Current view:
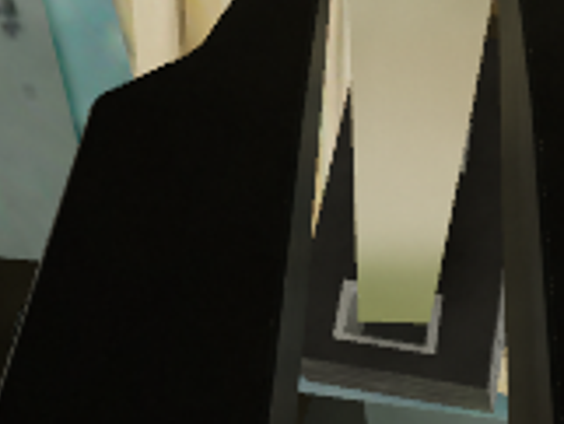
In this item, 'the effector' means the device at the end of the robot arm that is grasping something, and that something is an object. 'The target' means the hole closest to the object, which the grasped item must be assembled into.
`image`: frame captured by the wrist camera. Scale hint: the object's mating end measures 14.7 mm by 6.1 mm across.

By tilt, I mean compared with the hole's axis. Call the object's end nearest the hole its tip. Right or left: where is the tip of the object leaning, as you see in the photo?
left
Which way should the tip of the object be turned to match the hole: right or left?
Right
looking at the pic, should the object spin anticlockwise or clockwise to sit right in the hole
clockwise
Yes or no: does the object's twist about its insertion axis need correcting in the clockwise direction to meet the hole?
Yes
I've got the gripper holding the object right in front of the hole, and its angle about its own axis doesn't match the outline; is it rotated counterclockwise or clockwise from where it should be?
It's rotated 9° counterclockwise from where it should be.
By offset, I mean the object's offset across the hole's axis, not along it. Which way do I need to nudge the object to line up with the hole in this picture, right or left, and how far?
Left, 2 mm
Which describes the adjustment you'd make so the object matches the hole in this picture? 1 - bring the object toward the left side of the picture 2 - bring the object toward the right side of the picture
1
